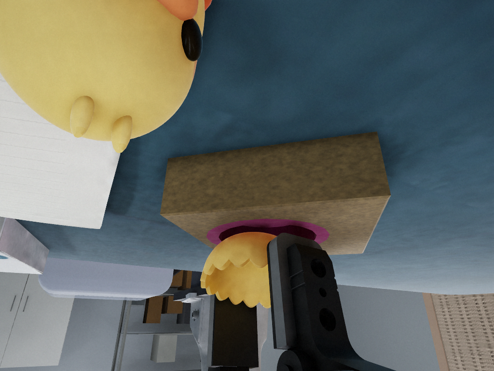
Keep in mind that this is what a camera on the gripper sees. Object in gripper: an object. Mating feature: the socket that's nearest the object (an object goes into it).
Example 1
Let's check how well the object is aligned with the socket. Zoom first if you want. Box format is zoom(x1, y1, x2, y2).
zoom(190, 181, 380, 371)
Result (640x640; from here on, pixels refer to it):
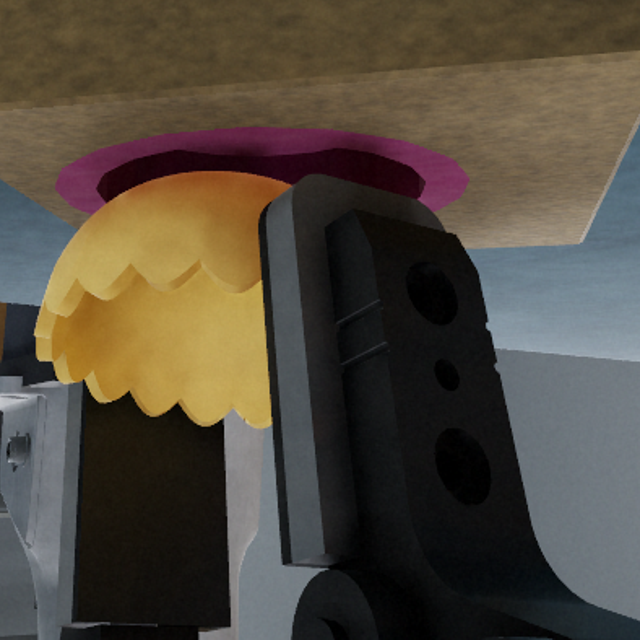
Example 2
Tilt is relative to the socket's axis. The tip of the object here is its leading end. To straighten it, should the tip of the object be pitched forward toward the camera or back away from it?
The tip should be pitched forward toward the camera.
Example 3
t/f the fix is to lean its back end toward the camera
false
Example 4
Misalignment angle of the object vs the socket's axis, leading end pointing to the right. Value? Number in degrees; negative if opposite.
3
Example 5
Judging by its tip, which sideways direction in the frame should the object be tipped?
Left
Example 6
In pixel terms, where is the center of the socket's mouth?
[259, 193]
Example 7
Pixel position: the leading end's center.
[226, 218]
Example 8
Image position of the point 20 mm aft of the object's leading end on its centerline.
[217, 362]
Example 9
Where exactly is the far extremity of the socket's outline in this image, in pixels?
[257, 230]
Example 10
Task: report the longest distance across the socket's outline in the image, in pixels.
326 px
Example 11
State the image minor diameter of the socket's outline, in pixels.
88 px
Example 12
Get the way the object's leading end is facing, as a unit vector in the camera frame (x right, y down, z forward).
[0.08, -0.76, 0.65]
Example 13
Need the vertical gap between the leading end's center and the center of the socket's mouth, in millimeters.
3.7 mm
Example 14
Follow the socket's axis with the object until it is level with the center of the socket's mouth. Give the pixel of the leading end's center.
[226, 192]
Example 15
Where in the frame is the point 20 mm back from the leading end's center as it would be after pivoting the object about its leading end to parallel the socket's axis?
[227, 372]
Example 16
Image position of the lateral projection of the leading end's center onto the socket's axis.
[259, 219]
